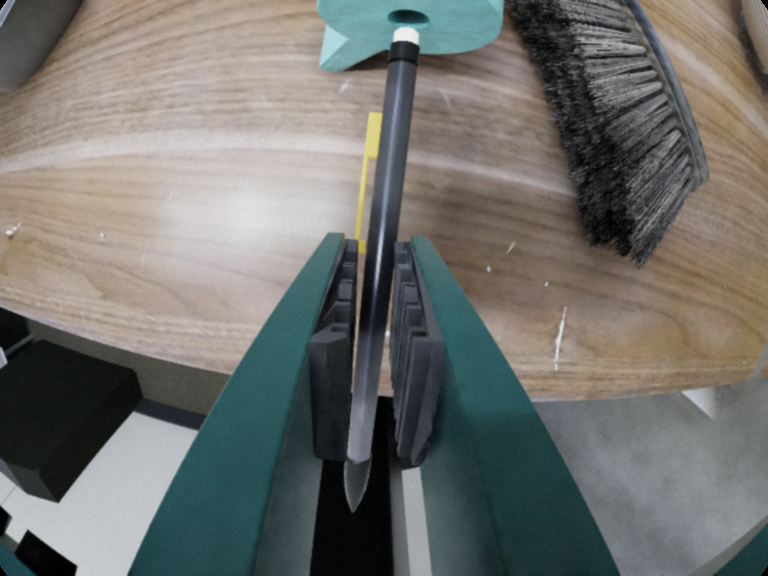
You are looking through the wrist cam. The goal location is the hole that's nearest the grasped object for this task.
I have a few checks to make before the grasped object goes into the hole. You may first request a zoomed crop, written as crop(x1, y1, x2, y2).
crop(350, 0, 500, 150)
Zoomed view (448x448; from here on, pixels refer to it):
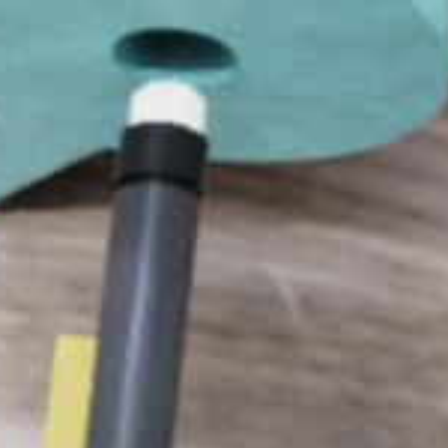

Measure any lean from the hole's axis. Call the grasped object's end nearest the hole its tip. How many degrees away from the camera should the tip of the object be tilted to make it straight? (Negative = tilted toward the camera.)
-3°

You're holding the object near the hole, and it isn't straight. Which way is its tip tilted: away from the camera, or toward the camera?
away
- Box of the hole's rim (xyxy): [111, 28, 240, 87]
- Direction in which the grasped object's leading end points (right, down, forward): [0.11, -0.96, -0.25]
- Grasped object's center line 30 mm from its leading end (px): (131, 414)
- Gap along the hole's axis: 3 mm
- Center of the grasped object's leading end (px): (170, 94)
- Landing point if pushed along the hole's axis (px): (174, 66)
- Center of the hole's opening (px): (175, 59)
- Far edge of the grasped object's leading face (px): (168, 110)

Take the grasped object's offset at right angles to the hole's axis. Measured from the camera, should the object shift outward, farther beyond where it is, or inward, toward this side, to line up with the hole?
Inward

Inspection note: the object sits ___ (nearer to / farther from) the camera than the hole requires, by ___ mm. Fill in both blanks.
Farther from, 1 mm
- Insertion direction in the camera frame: [0.12, -0.95, -0.30]
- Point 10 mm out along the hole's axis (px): (162, 157)
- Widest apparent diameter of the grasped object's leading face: 74 px
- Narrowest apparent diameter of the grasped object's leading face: 34 px
